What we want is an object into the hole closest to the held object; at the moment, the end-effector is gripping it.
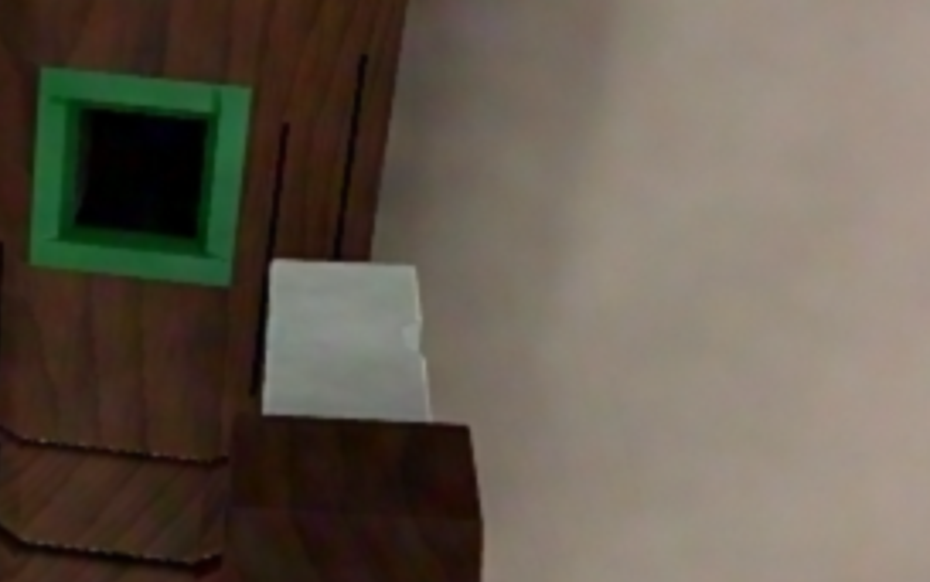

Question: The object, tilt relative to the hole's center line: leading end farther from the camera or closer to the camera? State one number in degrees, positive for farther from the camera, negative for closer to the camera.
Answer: -5
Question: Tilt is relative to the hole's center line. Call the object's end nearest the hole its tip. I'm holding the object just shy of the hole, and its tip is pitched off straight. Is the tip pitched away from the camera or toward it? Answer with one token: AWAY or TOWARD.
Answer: TOWARD
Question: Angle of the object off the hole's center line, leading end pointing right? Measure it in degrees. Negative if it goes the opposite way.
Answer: -2
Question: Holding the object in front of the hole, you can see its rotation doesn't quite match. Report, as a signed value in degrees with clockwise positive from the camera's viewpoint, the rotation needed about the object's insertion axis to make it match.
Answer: +4 degrees
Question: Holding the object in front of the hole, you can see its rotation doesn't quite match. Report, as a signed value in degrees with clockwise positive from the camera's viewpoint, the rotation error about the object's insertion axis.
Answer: -4 degrees
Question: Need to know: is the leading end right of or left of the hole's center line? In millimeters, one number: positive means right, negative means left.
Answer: +20.5
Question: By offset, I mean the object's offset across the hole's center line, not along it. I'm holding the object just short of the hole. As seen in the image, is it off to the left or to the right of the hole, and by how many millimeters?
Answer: To the right, 20.5 mm
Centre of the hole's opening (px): (136, 179)
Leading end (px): (338, 307)
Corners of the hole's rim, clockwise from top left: (71, 103), (213, 118), (199, 252), (63, 237)
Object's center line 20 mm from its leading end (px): (340, 425)
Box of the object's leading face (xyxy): [277, 252, 401, 361]
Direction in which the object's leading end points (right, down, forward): [0.11, -0.51, 0.85]
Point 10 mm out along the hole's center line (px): (125, 212)
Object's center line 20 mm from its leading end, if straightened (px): (336, 406)
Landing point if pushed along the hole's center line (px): (339, 206)
